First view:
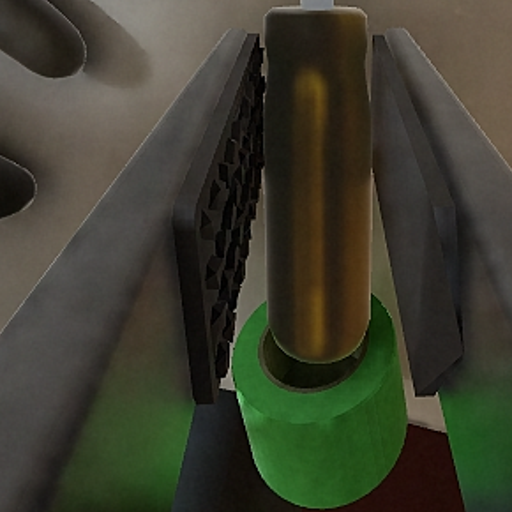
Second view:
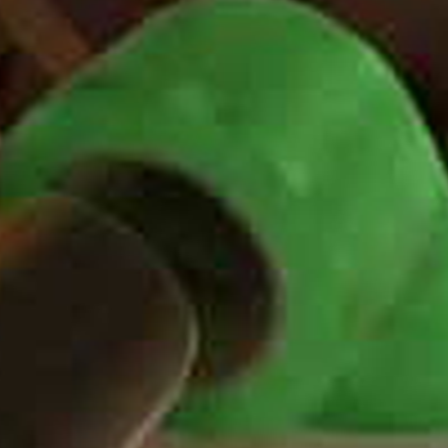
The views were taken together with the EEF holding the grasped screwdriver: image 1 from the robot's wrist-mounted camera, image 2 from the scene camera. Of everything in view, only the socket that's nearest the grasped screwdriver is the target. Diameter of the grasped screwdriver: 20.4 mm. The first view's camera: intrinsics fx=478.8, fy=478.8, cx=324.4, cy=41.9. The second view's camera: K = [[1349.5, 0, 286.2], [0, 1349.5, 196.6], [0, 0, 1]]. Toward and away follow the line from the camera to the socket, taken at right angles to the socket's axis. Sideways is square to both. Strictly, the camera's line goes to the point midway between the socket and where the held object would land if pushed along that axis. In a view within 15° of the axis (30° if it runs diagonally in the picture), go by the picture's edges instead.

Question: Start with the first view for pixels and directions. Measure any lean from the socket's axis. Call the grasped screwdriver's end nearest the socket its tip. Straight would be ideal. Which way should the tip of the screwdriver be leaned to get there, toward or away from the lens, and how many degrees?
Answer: Away from the lens, 5°
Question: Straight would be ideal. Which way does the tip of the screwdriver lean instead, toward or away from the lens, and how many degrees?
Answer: Toward the lens, 5°
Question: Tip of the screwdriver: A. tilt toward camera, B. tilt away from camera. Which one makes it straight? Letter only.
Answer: B
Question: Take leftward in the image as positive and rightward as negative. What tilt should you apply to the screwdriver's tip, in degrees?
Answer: -9°
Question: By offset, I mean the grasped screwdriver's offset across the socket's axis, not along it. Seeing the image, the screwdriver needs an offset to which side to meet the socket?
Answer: The left
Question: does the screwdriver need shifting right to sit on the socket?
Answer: no
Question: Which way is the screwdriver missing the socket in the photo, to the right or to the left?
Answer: It's missing it to the right.
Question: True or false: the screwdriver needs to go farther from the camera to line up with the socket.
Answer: True
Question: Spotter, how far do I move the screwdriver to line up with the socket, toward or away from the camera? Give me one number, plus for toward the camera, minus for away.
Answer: -2.2 mm
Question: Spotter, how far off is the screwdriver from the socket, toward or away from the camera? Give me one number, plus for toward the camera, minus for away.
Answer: +2.2 mm
